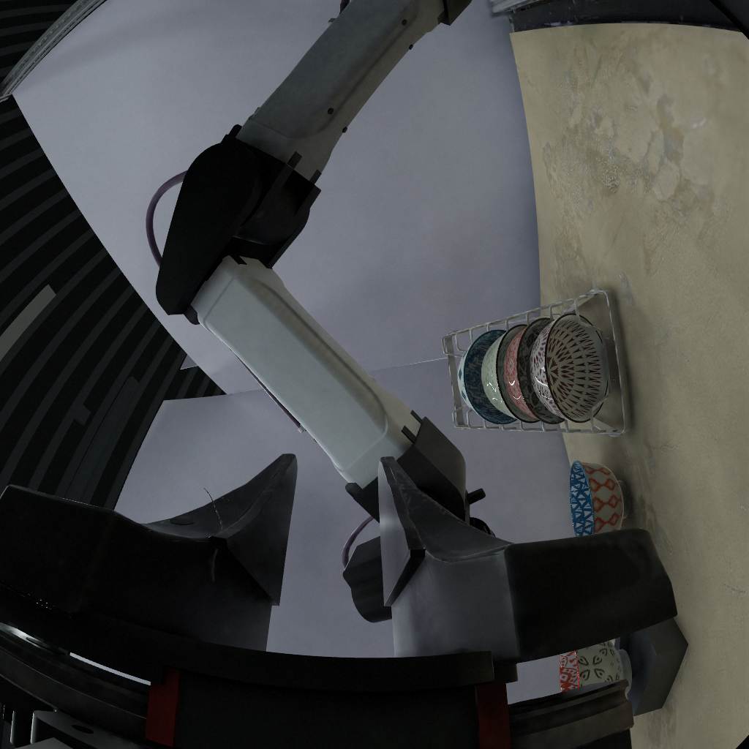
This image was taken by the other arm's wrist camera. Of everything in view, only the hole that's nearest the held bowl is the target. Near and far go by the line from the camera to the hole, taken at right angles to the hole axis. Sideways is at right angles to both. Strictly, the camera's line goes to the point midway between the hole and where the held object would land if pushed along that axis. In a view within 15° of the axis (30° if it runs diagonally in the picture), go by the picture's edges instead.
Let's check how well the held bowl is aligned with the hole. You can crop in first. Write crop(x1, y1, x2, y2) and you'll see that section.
crop(550, 599, 700, 749)
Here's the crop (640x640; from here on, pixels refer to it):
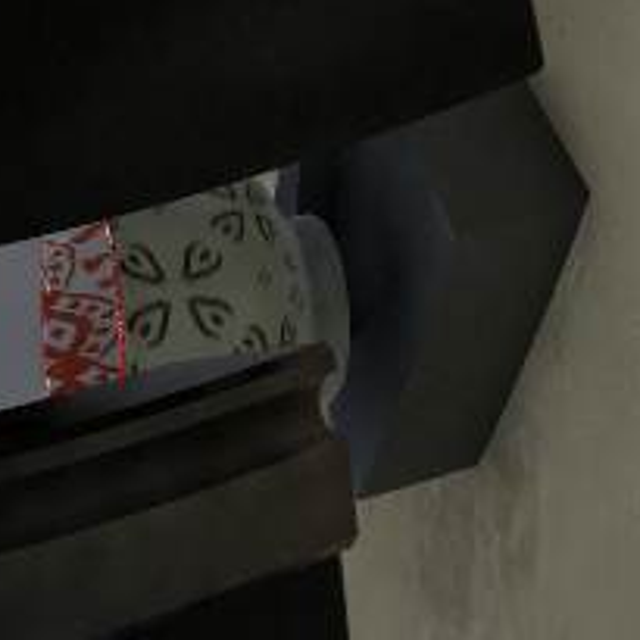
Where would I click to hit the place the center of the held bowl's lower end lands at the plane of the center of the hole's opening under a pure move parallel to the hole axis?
(363, 297)
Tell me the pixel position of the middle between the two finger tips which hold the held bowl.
(65, 174)
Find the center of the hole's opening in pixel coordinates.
(332, 236)
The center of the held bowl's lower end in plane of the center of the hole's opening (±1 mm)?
no
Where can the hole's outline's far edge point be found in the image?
(299, 246)
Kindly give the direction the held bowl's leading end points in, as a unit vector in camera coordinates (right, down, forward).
[0.95, -0.16, -0.26]
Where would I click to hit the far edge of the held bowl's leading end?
(292, 313)
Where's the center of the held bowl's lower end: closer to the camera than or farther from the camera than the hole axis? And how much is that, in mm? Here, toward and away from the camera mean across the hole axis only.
Unclear from this view: probably between 26.0 mm closer and 15.0 mm closer. I'd look again from closer, or from another side.
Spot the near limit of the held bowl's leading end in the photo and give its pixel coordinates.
(350, 303)
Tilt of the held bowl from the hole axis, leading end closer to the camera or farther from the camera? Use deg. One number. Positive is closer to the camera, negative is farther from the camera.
1
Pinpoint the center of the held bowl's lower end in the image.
(319, 308)
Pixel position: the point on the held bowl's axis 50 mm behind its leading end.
(112, 354)
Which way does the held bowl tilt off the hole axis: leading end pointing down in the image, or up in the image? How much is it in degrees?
0 degrees
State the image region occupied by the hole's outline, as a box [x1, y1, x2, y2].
[297, 122, 373, 348]
